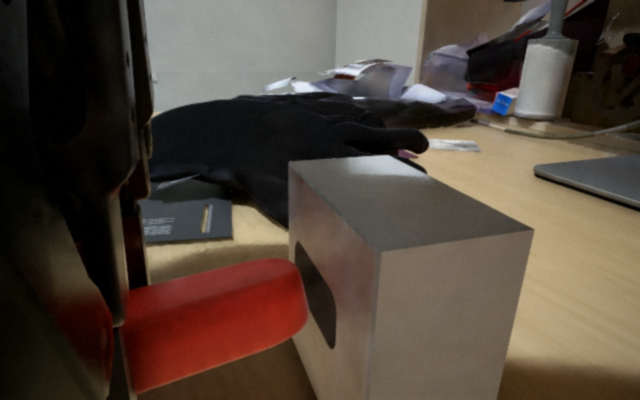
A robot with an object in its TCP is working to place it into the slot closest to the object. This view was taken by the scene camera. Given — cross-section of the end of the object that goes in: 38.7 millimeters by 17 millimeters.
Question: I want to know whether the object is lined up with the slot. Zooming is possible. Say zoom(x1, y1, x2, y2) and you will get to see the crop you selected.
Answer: zoom(60, 80, 380, 400)
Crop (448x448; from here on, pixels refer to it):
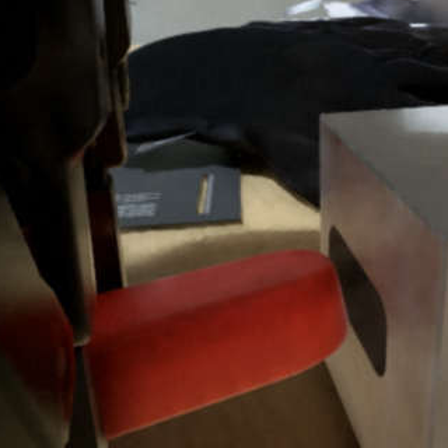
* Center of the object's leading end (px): (338, 289)
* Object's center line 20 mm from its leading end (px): (241, 317)
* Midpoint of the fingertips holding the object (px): (63, 411)
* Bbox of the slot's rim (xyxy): [328, 226, 387, 377]
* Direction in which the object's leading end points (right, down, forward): [0.95, -0.23, 0.22]
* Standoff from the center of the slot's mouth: 0.0040 m
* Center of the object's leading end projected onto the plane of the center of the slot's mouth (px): (357, 286)
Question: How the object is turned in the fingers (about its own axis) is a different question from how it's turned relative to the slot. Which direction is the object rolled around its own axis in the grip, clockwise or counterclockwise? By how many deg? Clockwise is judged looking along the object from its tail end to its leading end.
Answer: 22° counterclockwise
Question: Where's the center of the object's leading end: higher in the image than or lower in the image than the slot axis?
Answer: Higher
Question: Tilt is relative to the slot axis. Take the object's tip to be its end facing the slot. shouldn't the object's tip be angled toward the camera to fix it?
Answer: no
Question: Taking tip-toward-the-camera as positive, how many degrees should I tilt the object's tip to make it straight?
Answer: -7 degrees
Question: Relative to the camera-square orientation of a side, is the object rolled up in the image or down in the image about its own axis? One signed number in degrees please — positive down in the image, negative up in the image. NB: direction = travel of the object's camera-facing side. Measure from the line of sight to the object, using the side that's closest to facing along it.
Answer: 18
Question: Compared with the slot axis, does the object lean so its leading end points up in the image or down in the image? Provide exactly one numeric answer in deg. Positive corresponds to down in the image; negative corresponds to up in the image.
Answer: -7
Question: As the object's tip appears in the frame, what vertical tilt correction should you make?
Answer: Tip tilted down
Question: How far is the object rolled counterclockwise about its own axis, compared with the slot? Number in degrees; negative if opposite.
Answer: 17
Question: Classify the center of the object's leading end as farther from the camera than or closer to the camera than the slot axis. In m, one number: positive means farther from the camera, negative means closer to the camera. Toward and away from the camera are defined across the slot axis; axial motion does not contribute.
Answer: -0.0038
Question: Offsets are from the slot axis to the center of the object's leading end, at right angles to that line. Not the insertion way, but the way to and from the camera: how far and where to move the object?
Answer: 3.8 mm farther from the camera
